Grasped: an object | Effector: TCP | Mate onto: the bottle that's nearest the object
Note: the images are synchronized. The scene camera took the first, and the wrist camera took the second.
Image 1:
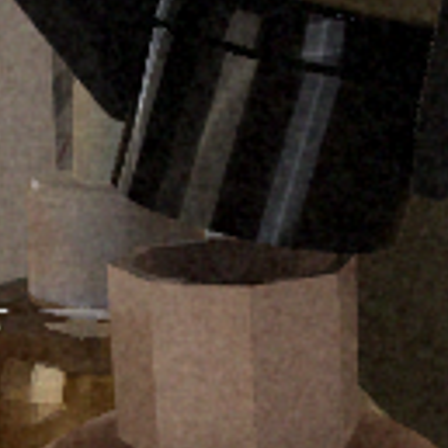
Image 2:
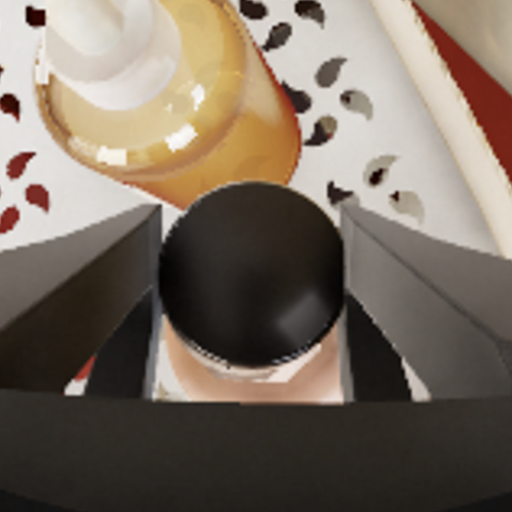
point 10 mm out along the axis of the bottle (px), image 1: (230,144)
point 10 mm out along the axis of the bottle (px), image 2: (228,312)
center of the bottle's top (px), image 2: (243,317)
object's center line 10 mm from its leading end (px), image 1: (278,98)
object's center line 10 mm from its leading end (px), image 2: (246,283)
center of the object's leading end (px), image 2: (247,291)
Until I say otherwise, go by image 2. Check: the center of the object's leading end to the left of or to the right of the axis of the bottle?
right
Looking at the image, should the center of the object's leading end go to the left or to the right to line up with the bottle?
left
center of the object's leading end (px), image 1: (256,207)
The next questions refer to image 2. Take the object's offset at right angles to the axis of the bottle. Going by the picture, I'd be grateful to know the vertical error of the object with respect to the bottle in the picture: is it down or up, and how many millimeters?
Up, 4 mm
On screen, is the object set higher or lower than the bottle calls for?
higher
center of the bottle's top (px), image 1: (232,257)
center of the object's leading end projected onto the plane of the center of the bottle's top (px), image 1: (257,249)
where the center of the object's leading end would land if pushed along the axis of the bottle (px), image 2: (252,293)
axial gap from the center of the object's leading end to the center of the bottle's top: 4 mm
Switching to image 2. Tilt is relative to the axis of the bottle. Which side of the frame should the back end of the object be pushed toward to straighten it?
Left
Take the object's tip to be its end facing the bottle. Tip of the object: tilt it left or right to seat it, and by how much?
Right by 12.6°
